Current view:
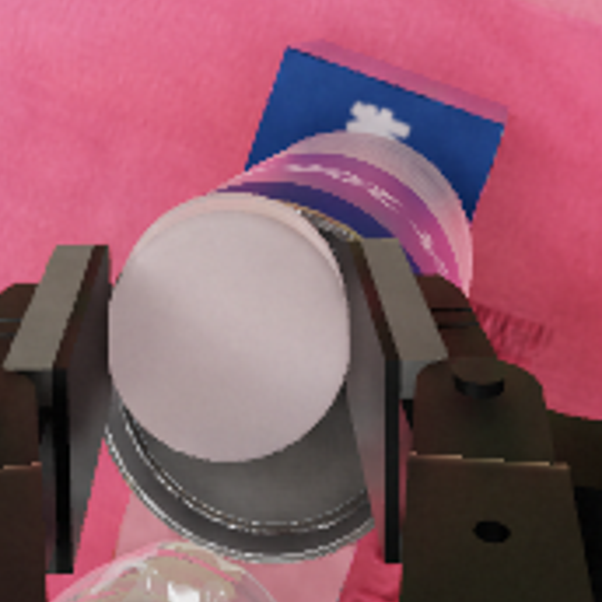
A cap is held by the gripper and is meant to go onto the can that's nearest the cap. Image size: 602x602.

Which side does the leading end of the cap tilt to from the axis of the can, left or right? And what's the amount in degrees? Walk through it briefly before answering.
Leading end at [231, 307]
10 mm back along its center line: [229, 327]
If it were straight, that would be at [212, 325]
The difference has a component of 16.2 px right
At about 7.24 px/mm, that's 16.2 / 7.24 = 2.2 mm
Its back end leans asin(2.2 / 10) = 13° that way, so its leading end points left
Final answer: Left, 13°
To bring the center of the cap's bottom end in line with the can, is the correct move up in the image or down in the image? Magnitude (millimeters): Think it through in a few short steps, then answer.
Leading end at [231, 307], can at [260, 375]
Gap along the axis ≈ 6.7 mm
Pushed straight on, it lands at [242, 296]
Its miss has a component of 78.6 px up in the image
Scale that way ≈ 6.93 px/mm
Offset = 78.6 / 6.93 = 11.3 mm
Final answer: Down, 11.3 mm
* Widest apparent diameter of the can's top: 307 px
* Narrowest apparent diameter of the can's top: 280 px
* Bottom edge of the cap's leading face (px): [231, 423]
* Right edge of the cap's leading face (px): [345, 306]
